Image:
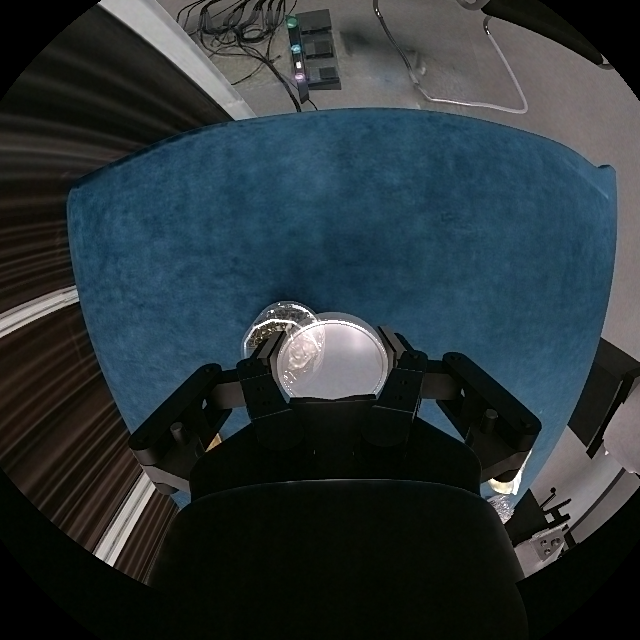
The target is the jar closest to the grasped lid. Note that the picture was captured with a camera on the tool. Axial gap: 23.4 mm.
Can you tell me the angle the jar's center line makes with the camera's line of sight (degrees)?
30°

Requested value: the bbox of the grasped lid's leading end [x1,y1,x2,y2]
[279, 312, 384, 404]

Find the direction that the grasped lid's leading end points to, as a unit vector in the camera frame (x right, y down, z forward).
[0.03, -0.35, 0.94]

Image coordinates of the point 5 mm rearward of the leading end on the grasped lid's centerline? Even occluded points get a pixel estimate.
(332, 367)

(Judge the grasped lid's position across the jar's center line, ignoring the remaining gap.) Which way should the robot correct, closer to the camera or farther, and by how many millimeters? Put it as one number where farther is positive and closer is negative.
+15.6 mm

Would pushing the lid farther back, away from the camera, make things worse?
No

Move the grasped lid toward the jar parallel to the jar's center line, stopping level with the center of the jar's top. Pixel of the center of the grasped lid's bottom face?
(332, 343)

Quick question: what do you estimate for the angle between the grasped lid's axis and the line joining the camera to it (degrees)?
29°

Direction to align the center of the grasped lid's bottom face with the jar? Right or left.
left

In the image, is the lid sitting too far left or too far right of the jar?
Right

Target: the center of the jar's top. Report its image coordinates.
(281, 355)

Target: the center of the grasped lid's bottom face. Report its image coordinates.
(332, 362)
